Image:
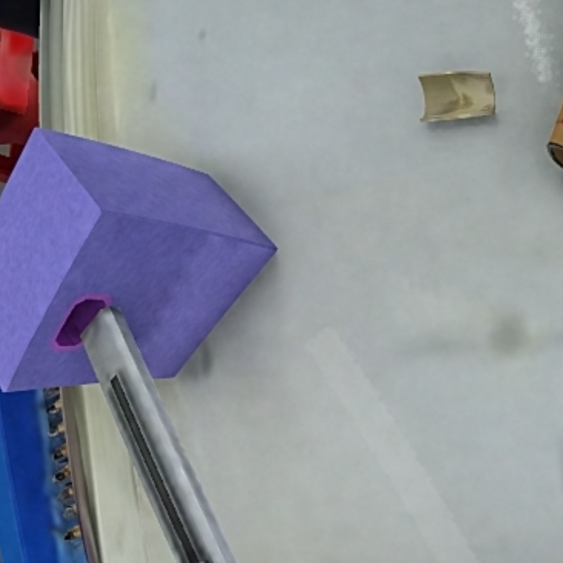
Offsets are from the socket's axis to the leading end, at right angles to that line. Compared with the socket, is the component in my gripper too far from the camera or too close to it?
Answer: It's too close to the camera.
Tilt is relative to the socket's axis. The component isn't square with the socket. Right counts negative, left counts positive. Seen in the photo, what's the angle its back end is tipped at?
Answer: 8°
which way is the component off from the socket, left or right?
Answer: right
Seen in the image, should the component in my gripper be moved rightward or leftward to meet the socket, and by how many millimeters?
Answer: Leftward, 3 mm
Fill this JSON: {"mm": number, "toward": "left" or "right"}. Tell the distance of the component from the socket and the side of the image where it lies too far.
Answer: {"mm": 3, "toward": "right"}
